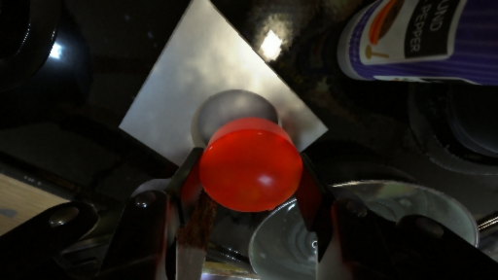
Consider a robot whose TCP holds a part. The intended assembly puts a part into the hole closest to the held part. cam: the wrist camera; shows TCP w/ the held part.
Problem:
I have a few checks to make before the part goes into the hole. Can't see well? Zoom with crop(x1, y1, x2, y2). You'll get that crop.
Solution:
crop(130, 0, 350, 220)
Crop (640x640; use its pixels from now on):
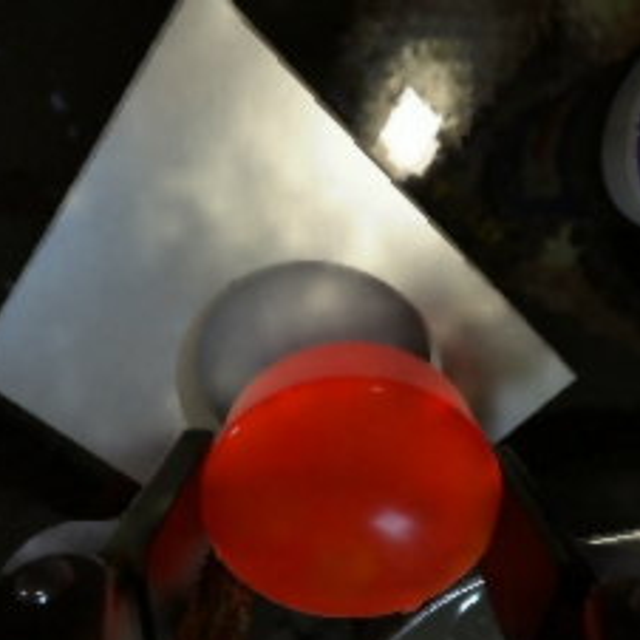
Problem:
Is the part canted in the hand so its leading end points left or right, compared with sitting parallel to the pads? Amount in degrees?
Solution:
0°
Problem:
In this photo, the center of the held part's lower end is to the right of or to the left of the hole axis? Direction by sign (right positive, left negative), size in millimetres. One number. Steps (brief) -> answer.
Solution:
Leading end at [348, 454], hole at [309, 394]
Gap along the axis ≈ 0.9 mm
Pushed straight in, it lands at [348, 452]
Its miss has a component of 43.8 px right
Scale that way ≈ 4.44 px/mm
Offset = 43.8 / 4.44 = 9.9 mm
Final answer: +9.9
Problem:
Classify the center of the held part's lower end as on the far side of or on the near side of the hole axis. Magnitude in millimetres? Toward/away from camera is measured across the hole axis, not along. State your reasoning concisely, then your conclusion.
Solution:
Leading end at [348, 454], hole at [309, 394]
Gap along the axis ≈ 0.9 mm
Pushed straight in, it lands at [348, 452]
Its miss has a component of 54.4 px to the far side
Scale that way ≈ 3.95 px/mm
Offset = 54.4 / 3.95 = 13.8 mm
Final answer: Far side, 13.8 mm
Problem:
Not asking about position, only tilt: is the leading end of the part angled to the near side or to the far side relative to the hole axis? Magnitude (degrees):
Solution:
Near side, 1°
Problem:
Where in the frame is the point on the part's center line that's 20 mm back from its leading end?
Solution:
[349, 510]
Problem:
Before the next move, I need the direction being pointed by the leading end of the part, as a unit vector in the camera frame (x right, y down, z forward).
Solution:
[0.00, -0.43, 0.90]
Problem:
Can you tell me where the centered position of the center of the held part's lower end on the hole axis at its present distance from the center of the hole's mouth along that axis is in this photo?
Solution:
[309, 396]
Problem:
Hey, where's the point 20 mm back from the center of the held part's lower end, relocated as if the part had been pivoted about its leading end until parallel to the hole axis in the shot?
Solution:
[348, 509]
